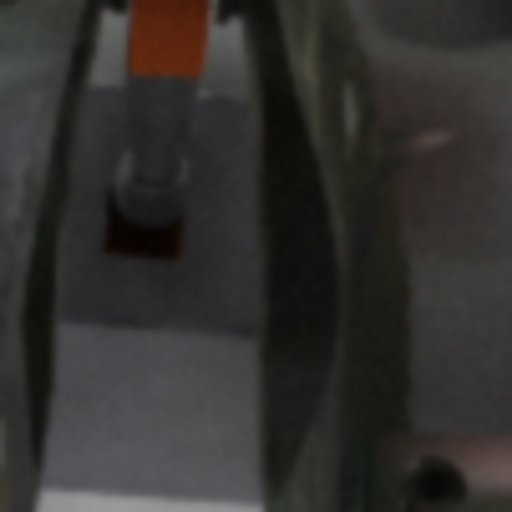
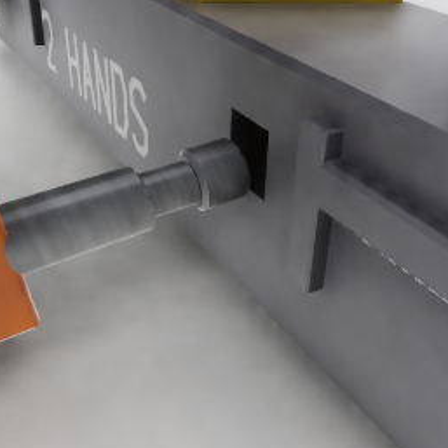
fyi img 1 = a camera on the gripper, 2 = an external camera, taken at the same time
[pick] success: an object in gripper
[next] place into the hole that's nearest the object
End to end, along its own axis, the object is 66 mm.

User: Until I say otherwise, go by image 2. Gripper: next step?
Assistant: Swing the object's tail end 7° toward the top of the picture and 2° to the near side, pivoting on its leading end. Move the object 1 mm toward the top of the picture and 1 mm to the near side. Then slide it straight in.
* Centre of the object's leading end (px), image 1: (150, 206)
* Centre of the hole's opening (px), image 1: (145, 224)
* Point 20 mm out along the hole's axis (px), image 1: (157, 118)
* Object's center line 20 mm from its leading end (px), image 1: (161, 80)
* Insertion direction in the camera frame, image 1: [-0.09, 0.74, 0.66]
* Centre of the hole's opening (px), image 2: (248, 153)
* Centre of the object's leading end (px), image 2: (236, 166)
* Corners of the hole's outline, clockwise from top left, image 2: (231, 107), (268, 131), (264, 201), (229, 173)
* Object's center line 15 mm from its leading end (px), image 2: (126, 202)
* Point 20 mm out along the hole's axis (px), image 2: (92, 179)
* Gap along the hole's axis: 1 mm
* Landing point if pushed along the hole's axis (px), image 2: (245, 165)
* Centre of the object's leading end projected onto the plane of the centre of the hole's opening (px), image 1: (149, 213)
